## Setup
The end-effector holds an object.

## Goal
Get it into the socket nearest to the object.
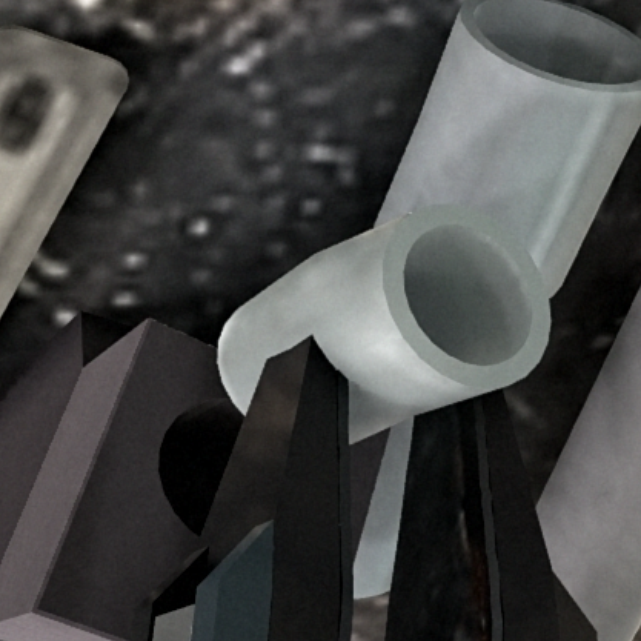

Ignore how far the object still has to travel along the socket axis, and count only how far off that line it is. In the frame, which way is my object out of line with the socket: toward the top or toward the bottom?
top
